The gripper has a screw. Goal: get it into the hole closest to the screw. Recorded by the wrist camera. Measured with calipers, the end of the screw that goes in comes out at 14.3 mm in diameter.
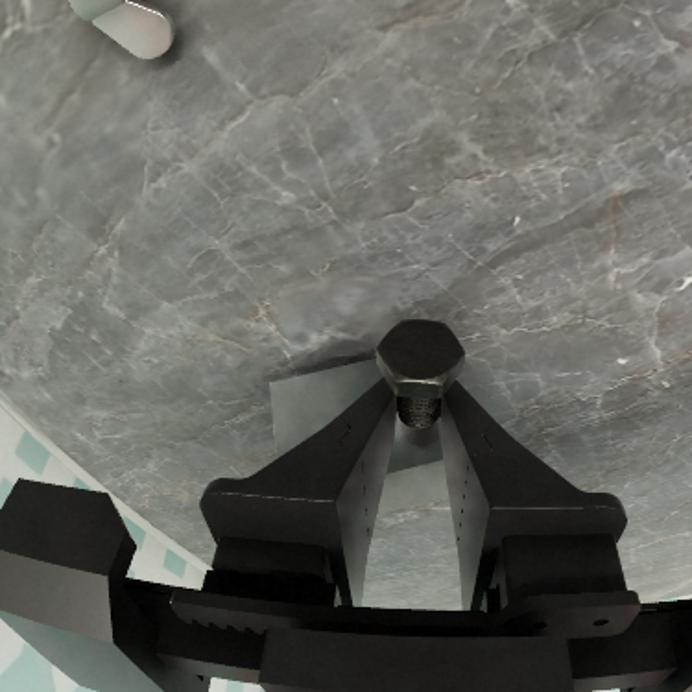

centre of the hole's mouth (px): (422, 428)
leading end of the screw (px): (418, 412)
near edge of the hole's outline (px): (424, 446)
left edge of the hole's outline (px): (400, 430)
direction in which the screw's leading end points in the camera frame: [-0.08, 0.58, 0.81]
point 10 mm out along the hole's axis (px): (420, 410)
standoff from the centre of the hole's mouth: 19 mm
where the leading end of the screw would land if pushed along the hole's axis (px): (422, 446)
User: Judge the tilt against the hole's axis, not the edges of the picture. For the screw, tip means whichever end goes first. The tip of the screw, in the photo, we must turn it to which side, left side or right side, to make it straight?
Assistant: right
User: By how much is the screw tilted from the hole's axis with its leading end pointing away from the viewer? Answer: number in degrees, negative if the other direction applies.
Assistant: 8
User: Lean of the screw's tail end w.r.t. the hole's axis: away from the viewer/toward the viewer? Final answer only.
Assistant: toward
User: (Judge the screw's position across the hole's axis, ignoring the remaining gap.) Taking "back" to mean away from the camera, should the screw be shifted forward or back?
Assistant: back
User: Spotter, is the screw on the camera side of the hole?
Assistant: Yes
